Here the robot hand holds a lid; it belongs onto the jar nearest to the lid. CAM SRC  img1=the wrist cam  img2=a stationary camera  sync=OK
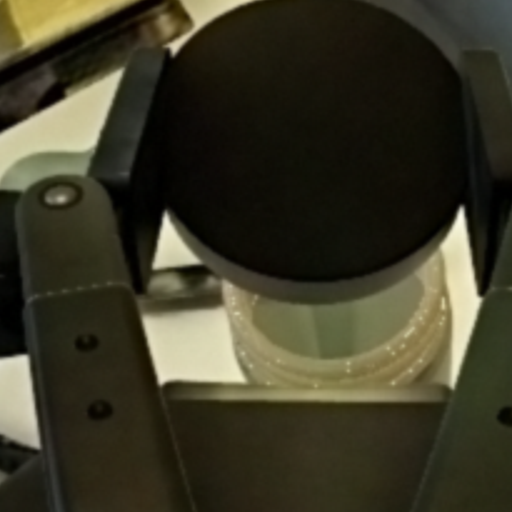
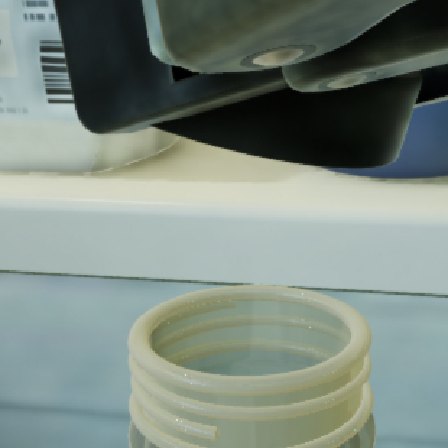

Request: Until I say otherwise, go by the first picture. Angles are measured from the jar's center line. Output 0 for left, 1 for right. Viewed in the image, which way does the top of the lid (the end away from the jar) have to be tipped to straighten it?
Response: 0

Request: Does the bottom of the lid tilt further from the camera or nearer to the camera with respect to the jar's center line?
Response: Further

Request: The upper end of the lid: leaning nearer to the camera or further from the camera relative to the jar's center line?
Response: Nearer
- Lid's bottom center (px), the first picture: (311, 160)
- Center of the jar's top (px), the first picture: (332, 273)
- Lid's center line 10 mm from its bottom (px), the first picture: (312, 133)
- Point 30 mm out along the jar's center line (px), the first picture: (315, 184)
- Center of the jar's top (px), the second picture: (250, 324)
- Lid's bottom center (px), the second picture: (244, 114)
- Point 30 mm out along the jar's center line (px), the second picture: (245, 158)
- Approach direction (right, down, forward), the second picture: [0.01, 0.91, 0.42]
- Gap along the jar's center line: 3.7 cm
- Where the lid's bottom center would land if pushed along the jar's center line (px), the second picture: (250, 324)
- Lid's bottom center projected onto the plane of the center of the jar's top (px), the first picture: (332, 273)
